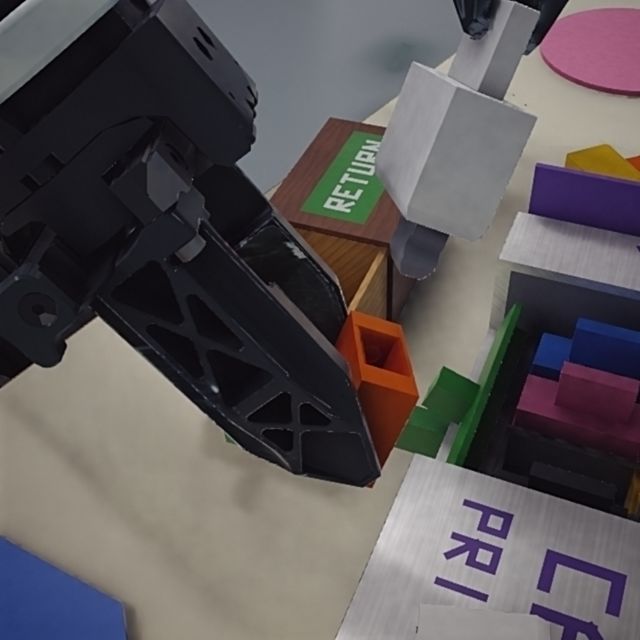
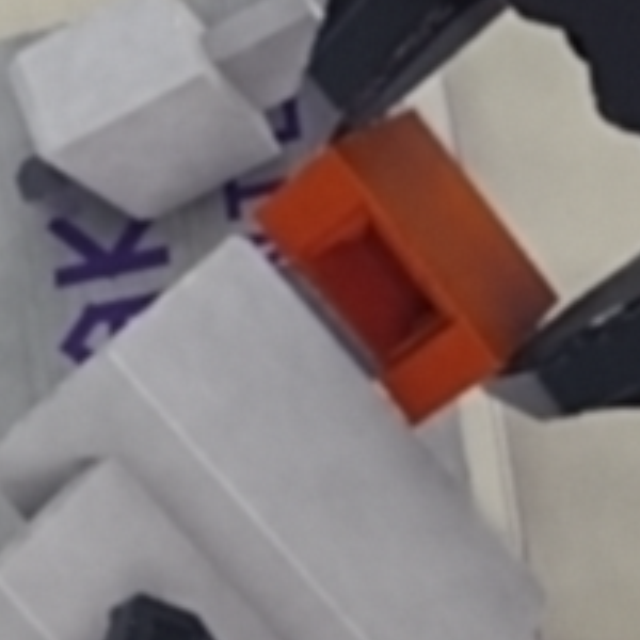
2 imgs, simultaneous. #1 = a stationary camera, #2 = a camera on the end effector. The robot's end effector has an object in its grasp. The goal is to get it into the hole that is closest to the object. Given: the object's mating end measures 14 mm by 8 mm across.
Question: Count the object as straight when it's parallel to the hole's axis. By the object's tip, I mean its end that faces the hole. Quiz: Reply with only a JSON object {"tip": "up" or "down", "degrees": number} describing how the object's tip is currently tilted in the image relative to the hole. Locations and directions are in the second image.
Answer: {"tip": "up", "degrees": 4}
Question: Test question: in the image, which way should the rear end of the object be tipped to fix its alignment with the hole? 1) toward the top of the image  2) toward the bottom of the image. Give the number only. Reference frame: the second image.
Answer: 1
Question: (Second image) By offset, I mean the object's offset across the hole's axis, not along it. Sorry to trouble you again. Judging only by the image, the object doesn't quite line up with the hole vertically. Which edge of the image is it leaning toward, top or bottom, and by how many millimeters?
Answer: Top, 3 mm
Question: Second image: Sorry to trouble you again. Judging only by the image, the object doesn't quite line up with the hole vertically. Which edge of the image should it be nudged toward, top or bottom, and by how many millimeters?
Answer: Bottom, 3 mm
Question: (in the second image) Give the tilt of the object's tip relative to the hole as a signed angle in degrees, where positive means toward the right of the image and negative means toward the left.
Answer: -5°
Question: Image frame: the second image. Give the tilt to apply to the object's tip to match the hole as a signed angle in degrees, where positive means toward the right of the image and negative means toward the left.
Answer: +5°
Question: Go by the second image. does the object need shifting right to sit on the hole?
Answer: no
